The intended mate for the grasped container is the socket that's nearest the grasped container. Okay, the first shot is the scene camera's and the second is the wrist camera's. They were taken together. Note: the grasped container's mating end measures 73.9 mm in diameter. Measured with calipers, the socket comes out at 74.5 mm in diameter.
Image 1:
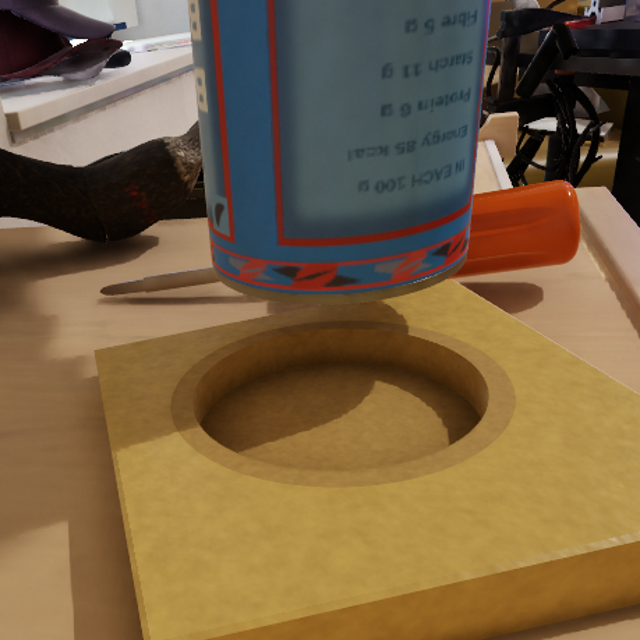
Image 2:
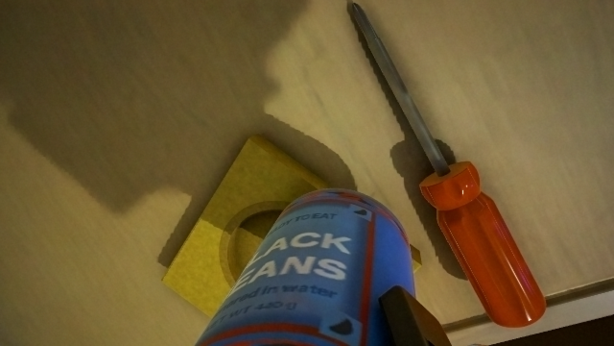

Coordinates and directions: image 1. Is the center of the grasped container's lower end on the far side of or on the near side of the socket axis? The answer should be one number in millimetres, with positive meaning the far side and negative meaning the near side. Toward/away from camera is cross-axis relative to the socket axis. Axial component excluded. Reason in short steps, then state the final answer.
Image 1: leading end at (334, 256), socket at (333, 387)
Image 2: leading end at (338, 252), socket at (282, 264)
Let g be the gap along the axis, d the offset away from image 1's camera, and s the offset to the right in image 1
s ≈ 1.5 mm
In image 1 it looks 39.6 mm out along the axis: 0.87 g + 0.49 d = 39.6
In image 2 it looks -19.1 mm out along the axis: 0.59 g - 0.7 d + 0.4 s = -19.1
Solving: g = 20.1 mm, d = 45.1 mm
Answer: +45.1

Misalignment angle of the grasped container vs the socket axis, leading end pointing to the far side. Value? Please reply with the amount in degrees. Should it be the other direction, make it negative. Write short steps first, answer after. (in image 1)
If it were straight, the grasped container would be seen about 71° from end-on
It's seen about 70° from end-on
Its rear end leans 71 - 70 = 1° to the near side, so its leading end points to the far side
Answer: +1

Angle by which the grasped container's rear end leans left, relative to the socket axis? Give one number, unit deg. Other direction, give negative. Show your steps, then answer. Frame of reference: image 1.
Leading end at (334, 256)
50 mm back along its center line: (333, 76)
If it were straight, that would be at (329, 76)
The difference has a component of 4.2 px right
At about 3.88 px/mm, that's 4.2 / 3.88 = 1.1 mm
Its rear end leans asin(1.1 / 50) = 1° that way, so its leading end points left
Answer: -1
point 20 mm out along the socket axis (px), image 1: (330, 317)
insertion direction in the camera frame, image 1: [0.14, 0.86, 0.48]
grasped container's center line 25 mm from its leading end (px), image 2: (331, 281)
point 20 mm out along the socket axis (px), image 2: (272, 283)
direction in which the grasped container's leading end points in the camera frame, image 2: [0.21, -0.32, 0.92]
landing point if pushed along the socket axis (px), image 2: (343, 234)
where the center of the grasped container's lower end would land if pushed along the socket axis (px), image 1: (336, 318)

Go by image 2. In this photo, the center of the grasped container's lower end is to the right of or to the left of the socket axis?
right

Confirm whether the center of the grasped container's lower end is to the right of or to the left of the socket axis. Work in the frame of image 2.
right
